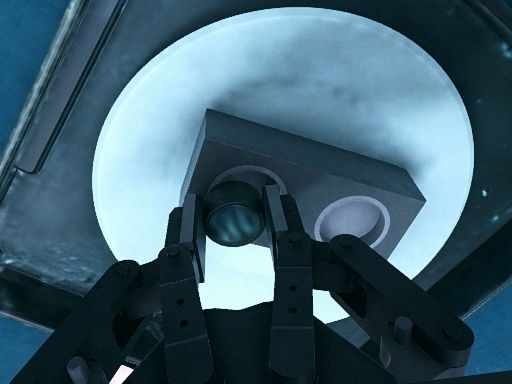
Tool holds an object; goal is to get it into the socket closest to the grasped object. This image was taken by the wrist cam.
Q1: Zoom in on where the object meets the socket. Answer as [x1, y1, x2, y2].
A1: [140, 140, 310, 310]
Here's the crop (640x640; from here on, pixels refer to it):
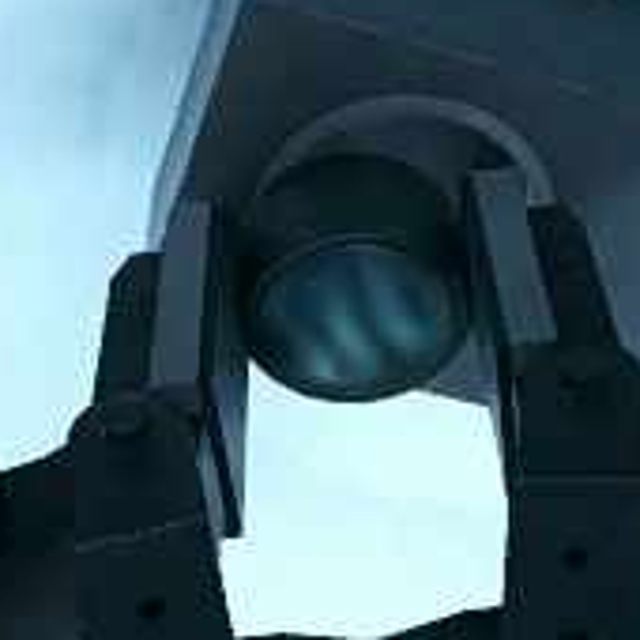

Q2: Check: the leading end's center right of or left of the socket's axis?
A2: Left

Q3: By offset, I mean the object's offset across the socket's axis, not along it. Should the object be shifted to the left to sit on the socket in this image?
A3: No

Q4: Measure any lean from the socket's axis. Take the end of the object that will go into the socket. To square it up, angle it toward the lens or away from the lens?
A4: Away from the lens

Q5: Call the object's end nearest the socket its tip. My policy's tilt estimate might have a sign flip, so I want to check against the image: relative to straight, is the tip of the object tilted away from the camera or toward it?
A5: The tip is tilted toward the camera.

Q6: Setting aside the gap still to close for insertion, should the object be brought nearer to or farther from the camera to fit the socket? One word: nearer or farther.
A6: farther

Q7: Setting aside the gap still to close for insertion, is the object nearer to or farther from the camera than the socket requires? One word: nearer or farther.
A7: nearer
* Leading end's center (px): (350, 242)
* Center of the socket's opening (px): (404, 226)
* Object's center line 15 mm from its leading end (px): (356, 319)
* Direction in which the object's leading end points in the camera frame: [-0.09, -0.59, 0.80]

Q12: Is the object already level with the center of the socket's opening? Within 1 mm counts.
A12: No
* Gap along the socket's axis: 5.4 mm
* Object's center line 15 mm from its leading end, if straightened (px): (353, 314)
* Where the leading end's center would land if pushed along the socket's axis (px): (349, 218)
